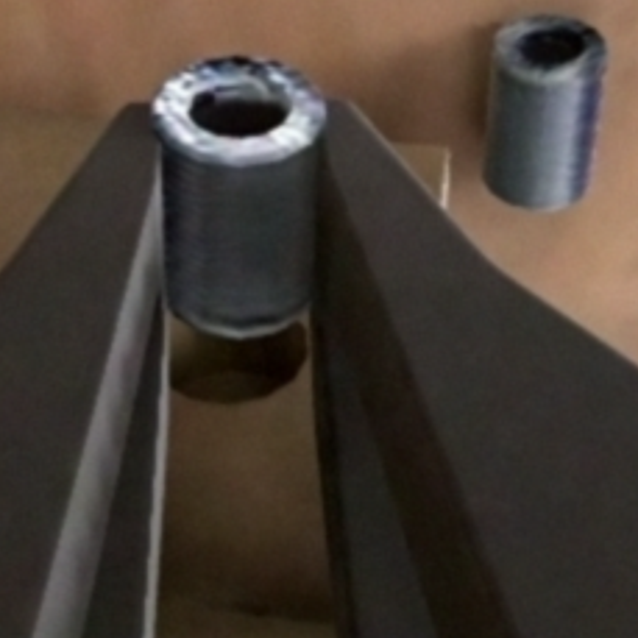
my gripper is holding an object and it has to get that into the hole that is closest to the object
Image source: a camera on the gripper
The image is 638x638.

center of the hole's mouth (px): x=228, y=345
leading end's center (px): x=238, y=284
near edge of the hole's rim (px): x=230, y=404
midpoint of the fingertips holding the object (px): x=236, y=159
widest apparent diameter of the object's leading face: 160 px
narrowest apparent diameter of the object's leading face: 111 px
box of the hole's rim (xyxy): [148, 291, 308, 404]
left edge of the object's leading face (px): x=157, y=286
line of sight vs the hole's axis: 45°
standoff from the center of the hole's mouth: 16 mm
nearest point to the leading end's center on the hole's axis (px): x=220, y=213
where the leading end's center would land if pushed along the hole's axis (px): x=244, y=417
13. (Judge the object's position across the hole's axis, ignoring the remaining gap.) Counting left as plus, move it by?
1 mm
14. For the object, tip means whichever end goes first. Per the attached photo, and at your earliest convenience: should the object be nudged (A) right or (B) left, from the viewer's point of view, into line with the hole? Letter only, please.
B
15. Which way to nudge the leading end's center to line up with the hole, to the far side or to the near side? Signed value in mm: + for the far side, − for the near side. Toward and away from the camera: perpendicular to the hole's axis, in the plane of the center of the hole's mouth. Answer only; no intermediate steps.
9
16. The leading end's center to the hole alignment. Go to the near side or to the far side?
far side
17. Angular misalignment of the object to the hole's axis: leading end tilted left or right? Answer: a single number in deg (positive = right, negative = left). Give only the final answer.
-2
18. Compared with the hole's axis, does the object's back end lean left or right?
right
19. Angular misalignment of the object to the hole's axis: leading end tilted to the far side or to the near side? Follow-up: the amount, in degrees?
far side, 3°
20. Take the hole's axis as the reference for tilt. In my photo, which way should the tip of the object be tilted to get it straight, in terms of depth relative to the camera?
Toward the camera
